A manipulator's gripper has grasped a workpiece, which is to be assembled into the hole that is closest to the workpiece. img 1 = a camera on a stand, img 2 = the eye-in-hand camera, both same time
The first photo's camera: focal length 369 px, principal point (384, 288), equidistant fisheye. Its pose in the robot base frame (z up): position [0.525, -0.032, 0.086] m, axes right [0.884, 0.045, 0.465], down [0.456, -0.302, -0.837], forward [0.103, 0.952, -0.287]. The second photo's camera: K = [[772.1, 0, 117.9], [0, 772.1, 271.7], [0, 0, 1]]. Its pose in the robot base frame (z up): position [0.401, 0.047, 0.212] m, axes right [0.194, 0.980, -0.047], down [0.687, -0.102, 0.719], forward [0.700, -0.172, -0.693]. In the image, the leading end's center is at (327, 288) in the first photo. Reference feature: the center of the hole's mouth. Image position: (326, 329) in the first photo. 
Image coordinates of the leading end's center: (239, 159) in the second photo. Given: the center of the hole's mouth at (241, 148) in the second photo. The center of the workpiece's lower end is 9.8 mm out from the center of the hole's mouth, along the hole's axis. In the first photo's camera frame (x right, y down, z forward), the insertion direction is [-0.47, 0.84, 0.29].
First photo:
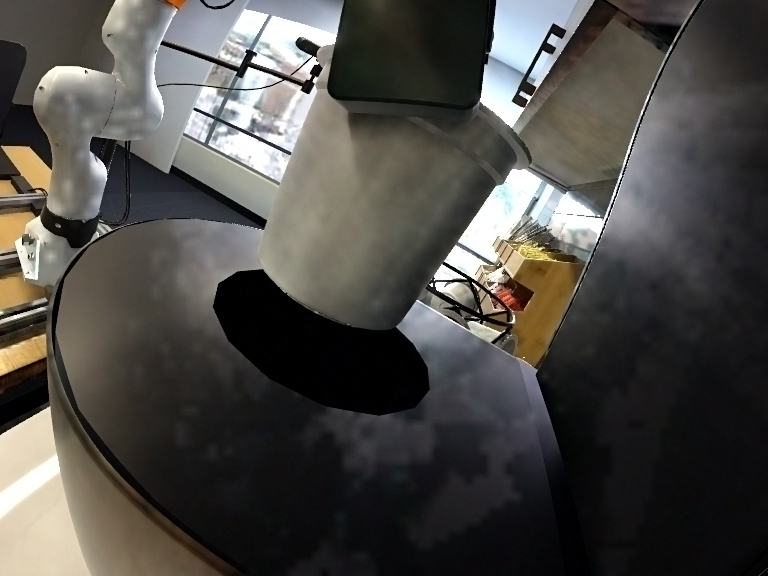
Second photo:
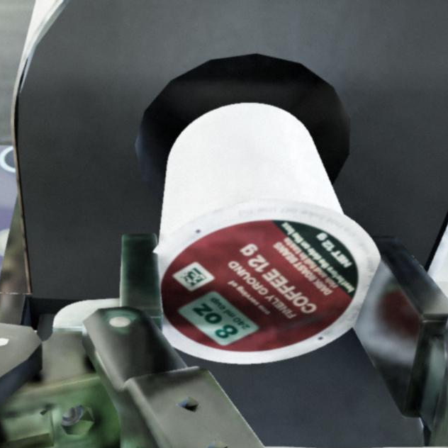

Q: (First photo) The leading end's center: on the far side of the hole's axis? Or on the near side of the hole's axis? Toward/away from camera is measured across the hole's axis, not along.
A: Near side

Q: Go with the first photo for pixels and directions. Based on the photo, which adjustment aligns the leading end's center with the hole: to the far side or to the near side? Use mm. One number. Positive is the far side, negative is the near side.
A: 1

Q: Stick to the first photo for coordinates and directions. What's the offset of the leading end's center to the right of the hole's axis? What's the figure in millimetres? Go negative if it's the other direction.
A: -4

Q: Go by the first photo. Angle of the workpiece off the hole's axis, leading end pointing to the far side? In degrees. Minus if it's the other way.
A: -1.4

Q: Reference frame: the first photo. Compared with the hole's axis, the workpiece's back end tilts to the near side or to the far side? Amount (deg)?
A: Far side, 1.4°

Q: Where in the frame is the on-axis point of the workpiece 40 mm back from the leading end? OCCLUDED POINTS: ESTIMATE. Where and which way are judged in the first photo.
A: (412, 128)

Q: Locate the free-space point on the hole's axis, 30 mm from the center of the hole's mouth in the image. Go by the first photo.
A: (385, 217)

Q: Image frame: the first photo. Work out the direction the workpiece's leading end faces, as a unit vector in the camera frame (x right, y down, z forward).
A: [-0.47, 0.84, 0.26]

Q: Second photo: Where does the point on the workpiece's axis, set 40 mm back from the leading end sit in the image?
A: (255, 274)

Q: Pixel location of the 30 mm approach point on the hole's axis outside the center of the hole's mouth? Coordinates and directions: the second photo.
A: (249, 225)

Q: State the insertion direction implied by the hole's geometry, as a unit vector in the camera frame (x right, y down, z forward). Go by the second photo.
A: [0.05, -0.72, 0.69]

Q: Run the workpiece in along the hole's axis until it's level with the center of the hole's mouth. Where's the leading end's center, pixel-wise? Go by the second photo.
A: (237, 136)

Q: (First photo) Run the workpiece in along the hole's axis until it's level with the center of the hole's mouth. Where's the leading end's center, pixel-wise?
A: (310, 323)
